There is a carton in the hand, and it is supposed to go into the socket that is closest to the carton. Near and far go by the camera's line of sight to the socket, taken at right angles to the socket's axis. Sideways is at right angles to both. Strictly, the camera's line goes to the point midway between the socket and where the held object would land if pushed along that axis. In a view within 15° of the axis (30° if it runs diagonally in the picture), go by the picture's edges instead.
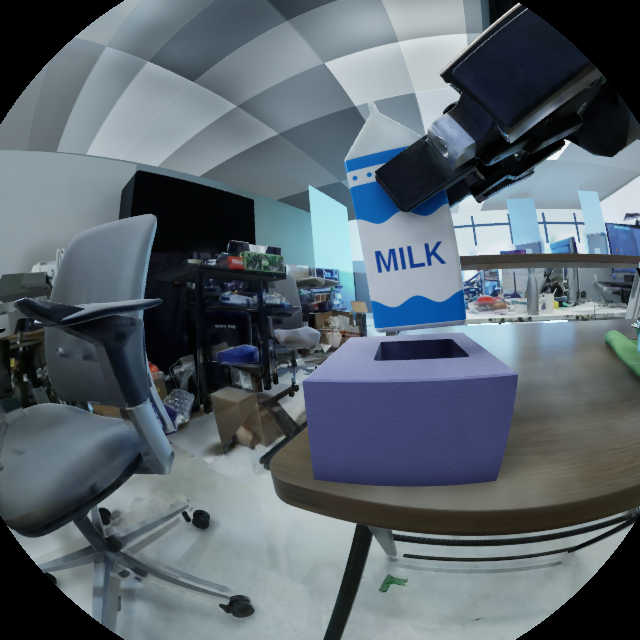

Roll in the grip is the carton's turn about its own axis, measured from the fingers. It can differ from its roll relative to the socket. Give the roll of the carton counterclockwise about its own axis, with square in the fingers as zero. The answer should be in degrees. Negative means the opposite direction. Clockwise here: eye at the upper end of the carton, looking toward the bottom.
3
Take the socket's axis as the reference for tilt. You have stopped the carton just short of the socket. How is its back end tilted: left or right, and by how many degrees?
Left, 4°
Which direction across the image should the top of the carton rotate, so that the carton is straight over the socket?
Right
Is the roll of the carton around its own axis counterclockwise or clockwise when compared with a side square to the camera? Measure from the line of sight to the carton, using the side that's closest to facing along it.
Clockwise
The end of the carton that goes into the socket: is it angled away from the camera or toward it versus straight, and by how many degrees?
Away from the camera, 3°
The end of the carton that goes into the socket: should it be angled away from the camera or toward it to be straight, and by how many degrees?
Toward the camera, 3°
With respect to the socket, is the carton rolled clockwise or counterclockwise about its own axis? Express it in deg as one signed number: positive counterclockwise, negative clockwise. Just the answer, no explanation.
-8
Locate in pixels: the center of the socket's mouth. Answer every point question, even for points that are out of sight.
(419, 348)
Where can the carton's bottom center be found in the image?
(422, 323)
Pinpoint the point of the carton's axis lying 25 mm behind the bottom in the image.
(415, 270)
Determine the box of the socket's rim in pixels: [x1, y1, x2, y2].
[373, 338, 470, 360]
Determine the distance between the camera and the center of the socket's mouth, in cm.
12.8 cm
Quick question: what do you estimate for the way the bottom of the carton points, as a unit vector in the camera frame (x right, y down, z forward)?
[0.17, 0.98, 0.12]
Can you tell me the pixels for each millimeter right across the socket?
2.0
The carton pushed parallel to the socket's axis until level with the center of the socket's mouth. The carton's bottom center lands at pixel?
(423, 348)
